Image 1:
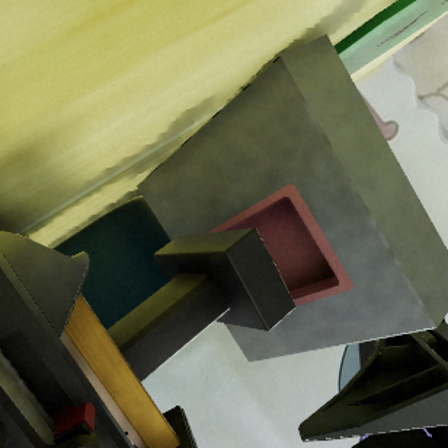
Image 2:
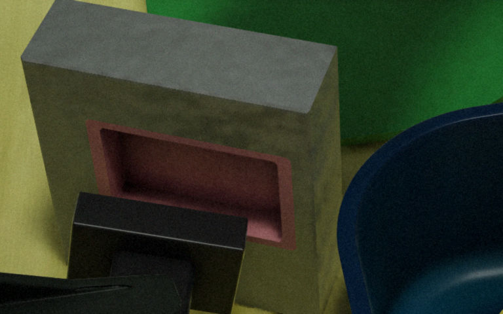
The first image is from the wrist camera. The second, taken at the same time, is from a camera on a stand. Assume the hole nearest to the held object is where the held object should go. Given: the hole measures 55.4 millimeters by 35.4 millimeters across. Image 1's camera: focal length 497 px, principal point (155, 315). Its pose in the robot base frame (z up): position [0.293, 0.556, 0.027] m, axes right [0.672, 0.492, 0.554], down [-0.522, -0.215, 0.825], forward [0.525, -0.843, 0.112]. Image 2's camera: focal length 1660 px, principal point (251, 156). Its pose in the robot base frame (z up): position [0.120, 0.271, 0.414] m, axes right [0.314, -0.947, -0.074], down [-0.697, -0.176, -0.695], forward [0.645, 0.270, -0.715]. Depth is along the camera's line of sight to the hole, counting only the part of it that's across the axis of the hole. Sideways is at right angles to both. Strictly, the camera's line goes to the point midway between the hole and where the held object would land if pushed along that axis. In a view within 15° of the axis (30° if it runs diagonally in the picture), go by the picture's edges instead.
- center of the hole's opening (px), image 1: (258, 264)
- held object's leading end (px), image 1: (232, 267)
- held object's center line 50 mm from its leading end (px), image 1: (124, 354)
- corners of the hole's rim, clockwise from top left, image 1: (193, 248), (287, 194), (341, 284), (237, 317)
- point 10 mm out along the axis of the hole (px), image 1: (243, 277)
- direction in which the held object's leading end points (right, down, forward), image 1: [0.75, -0.59, 0.30]
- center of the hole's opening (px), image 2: (192, 185)
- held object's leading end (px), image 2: (158, 236)
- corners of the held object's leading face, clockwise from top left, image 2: (79, 188), (249, 215), (235, 282), (72, 257)
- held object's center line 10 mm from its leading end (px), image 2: (154, 261)
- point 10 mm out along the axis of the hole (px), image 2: (180, 209)
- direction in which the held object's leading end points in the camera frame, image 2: [0.08, -0.69, 0.72]
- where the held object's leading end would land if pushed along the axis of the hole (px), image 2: (178, 196)
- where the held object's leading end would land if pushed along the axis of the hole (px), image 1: (259, 246)
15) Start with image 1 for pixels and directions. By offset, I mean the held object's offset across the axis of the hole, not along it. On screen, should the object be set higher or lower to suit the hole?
lower
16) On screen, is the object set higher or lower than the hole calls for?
higher
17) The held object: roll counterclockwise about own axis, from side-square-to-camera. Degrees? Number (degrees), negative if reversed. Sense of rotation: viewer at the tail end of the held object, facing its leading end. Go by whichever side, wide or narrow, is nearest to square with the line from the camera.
-21
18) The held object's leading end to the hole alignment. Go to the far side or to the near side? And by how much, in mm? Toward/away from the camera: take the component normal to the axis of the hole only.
far side, 6.1 mm
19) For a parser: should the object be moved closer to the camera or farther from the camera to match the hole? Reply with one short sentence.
It should be moved farther from the camera.
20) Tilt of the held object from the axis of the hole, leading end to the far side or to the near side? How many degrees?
near side, 14°
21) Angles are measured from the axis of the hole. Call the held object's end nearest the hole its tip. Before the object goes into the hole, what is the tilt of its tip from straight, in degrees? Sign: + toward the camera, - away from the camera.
+14°
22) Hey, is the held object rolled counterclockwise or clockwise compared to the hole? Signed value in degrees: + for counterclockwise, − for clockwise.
-11
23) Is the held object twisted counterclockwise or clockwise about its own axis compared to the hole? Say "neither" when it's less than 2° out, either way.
clockwise
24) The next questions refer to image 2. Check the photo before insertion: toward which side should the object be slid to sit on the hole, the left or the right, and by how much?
The right, 2.3 mm
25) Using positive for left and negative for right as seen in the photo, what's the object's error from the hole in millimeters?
+2.3 mm
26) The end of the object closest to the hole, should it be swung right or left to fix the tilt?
It should be swung right.
